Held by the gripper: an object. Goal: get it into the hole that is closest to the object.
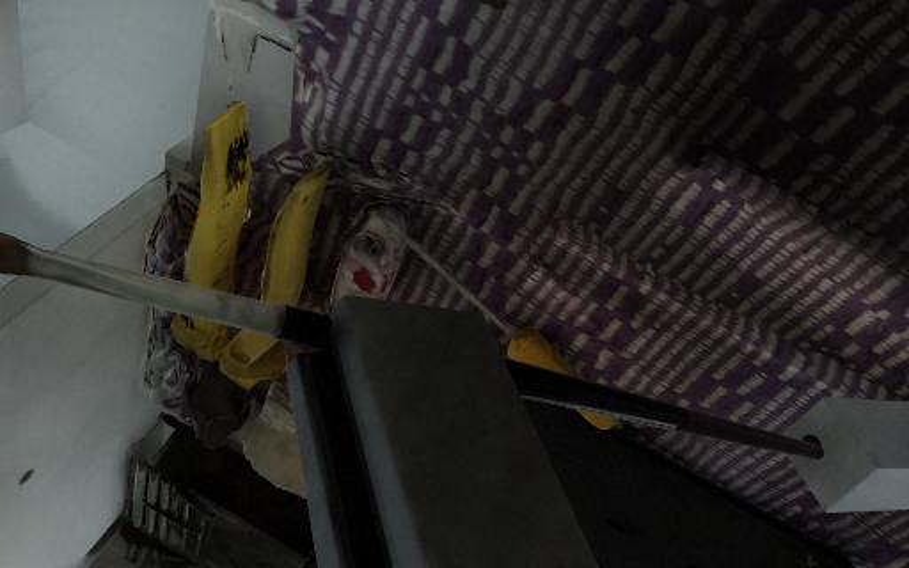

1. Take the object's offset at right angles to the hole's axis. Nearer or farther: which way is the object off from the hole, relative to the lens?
Nearer
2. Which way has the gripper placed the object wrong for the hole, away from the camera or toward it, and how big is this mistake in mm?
Toward the camera, 6 mm.
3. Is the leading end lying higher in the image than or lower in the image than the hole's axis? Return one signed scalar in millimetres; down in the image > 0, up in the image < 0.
2
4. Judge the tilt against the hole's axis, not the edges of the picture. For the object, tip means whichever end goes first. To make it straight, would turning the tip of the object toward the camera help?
Yes
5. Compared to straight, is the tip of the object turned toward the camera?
No
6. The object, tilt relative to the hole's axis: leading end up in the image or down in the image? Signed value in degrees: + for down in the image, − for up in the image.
7
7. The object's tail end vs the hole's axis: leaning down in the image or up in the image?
Up
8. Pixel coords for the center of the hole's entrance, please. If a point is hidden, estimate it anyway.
[811, 446]
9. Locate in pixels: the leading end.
[819, 453]
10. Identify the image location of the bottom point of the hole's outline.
[812, 458]
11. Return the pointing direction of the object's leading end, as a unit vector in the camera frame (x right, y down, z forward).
[0.81, 0.26, 0.52]
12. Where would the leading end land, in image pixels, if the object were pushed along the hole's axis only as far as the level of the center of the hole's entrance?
[832, 453]
